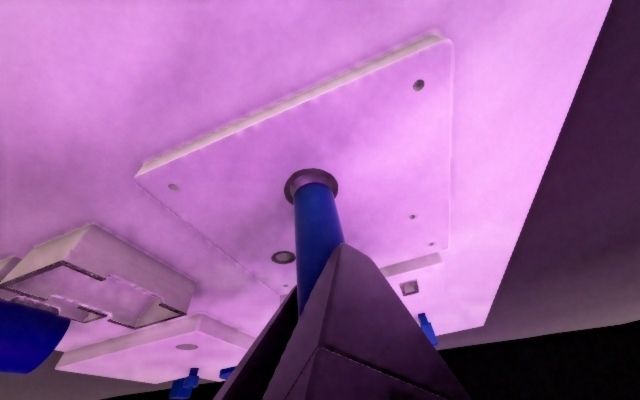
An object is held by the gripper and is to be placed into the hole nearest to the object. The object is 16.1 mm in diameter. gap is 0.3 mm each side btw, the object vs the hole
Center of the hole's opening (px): (311, 190)
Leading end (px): (313, 198)
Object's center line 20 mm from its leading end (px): (319, 235)
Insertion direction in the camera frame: [-0.10, -0.68, 0.73]
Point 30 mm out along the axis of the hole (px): (317, 254)
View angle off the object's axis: 39°
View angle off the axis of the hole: 41°
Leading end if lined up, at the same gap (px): (311, 194)
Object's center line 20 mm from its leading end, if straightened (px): (317, 238)
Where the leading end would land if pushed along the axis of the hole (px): (312, 193)
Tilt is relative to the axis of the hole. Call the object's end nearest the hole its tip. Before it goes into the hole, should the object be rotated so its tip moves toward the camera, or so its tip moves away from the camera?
It should be rotated so its tip moves toward the camera.
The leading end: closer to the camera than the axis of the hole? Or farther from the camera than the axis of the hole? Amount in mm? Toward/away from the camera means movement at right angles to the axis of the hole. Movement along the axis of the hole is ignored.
1.9 mm farther
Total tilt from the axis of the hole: 5°
